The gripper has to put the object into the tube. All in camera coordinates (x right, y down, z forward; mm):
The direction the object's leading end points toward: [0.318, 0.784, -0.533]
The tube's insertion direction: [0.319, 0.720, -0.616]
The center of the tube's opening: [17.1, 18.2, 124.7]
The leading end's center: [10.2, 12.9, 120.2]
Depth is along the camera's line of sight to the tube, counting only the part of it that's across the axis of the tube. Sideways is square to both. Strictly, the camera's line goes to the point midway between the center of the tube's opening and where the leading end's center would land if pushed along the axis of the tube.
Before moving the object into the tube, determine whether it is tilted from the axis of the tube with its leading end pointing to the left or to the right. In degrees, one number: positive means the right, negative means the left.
-2
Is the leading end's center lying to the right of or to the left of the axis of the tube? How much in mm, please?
3.7 mm left
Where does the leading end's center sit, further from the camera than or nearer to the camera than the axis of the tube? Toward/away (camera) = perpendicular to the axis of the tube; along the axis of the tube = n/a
Nearer
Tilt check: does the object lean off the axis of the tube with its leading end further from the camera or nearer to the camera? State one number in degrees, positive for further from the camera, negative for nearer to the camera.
6
